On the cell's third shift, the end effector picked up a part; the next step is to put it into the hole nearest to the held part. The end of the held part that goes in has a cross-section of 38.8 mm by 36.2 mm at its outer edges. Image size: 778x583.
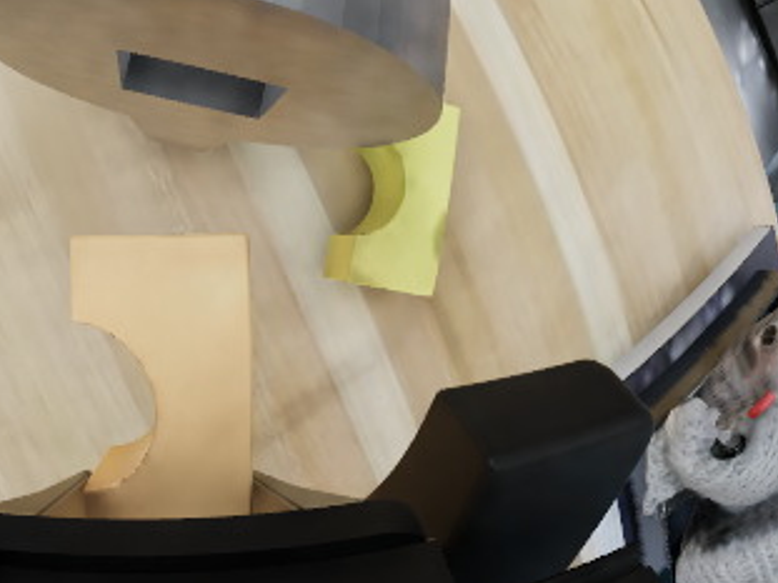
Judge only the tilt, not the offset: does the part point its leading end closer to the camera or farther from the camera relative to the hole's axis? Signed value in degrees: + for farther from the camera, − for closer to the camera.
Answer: 0
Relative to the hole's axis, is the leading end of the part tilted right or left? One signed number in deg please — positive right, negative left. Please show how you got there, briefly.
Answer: Leading end at (165, 235)
50 mm back along its center line: (169, 436)
If it were straight, that would be at (120, 431)
The difference has a component of 48.2 px right
At about 4.13 px/mm, that's 48.2 / 4.13 = 11.7 mm
Its tail end leans asin(11.7 / 50) = 14° that way, so its leading end points left
=> -14
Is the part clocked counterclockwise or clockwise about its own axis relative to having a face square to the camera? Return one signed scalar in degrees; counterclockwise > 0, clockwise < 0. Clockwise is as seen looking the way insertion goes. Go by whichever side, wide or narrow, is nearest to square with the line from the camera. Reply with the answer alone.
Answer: +5
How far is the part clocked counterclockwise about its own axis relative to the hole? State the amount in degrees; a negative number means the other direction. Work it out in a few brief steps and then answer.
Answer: Across its leading end, its midline runs from (86, 236) to (245, 233)
Matched to the hole, that would run from (84, 235) to (244, 233)
So it's rolled about 7° counterclockwise
=> +7
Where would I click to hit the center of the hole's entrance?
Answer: (196, 88)
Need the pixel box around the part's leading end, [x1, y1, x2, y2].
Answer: [68, 231, 249, 236]
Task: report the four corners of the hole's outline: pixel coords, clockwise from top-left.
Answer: (115, 48), (289, 88), (258, 119), (121, 88)
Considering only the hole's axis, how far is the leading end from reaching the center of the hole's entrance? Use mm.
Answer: 37.0 mm
